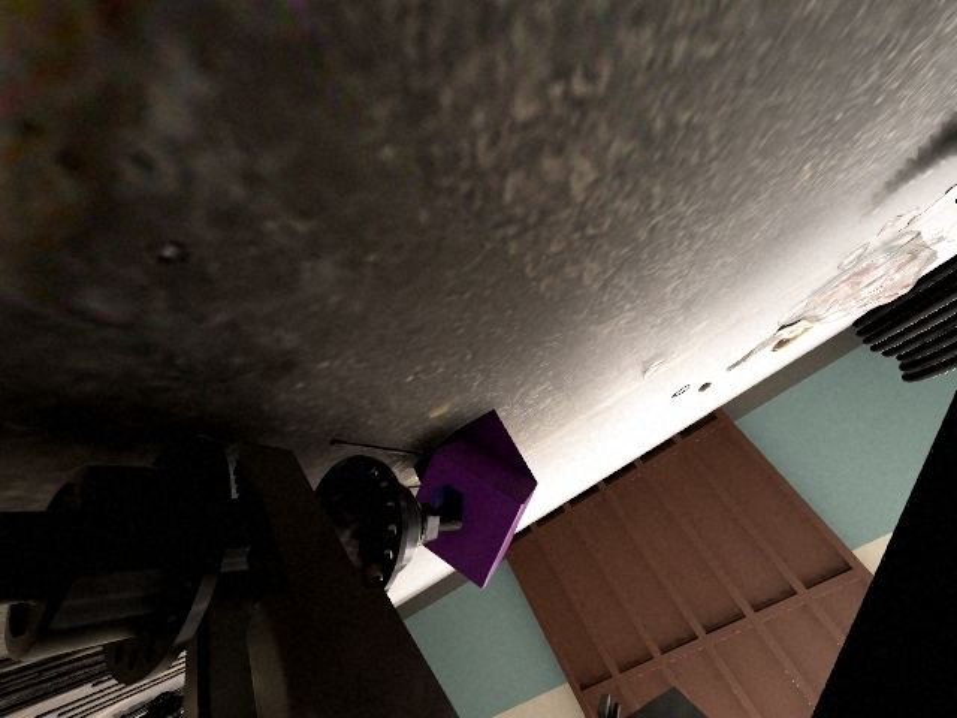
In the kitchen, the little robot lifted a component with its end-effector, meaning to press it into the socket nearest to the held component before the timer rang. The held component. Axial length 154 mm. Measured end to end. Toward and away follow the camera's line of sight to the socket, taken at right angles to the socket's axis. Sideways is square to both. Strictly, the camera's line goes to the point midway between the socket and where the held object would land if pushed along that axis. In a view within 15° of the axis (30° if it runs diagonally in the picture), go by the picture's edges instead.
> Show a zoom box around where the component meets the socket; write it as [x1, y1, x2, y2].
[370, 420, 580, 630]
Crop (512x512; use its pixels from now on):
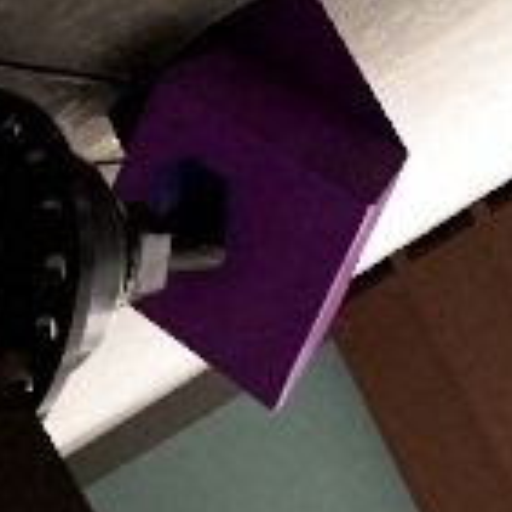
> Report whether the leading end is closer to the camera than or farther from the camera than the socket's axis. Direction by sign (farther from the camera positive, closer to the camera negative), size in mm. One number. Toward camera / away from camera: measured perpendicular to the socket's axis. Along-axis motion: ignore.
-2
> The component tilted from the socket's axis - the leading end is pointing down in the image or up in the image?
Down
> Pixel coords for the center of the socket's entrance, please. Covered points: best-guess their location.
(192, 199)
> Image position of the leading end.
(210, 246)
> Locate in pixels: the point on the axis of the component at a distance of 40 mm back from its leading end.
(39, 260)
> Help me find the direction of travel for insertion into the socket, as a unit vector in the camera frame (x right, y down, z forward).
[0.35, 0.03, 0.93]
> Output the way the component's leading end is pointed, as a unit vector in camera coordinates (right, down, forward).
[0.53, 0.30, 0.79]
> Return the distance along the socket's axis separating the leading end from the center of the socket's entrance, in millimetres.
7 mm
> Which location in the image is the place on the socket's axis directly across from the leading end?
(176, 212)
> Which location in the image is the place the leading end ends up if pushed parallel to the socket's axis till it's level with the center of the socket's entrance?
(226, 231)
